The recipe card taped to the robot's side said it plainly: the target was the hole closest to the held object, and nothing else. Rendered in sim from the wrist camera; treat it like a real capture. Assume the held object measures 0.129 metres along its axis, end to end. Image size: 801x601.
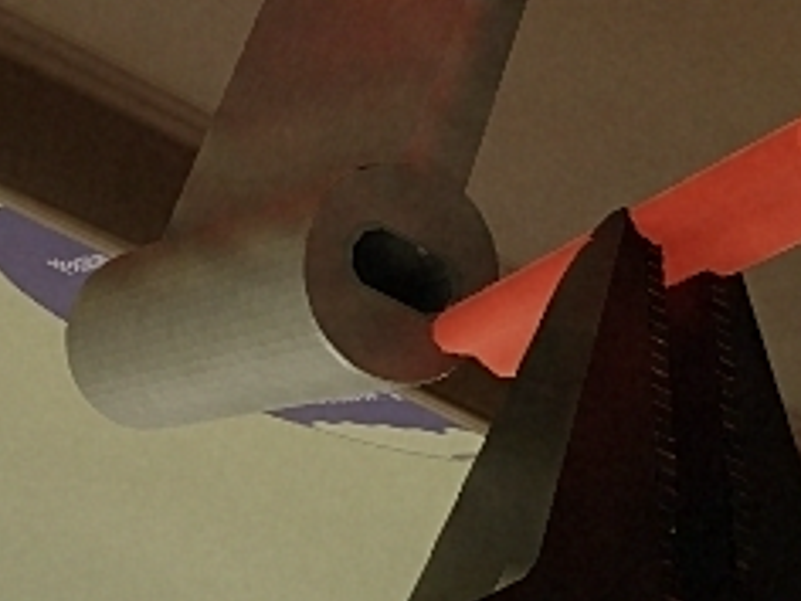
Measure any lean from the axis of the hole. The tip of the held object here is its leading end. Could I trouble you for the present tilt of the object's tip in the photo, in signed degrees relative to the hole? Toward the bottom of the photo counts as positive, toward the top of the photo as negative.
+7°
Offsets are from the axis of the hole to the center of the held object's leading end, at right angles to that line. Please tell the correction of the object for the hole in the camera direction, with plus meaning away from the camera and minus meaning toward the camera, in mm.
-3.1 mm
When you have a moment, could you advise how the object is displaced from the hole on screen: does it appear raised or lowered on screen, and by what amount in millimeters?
Lowered, 5.5 mm
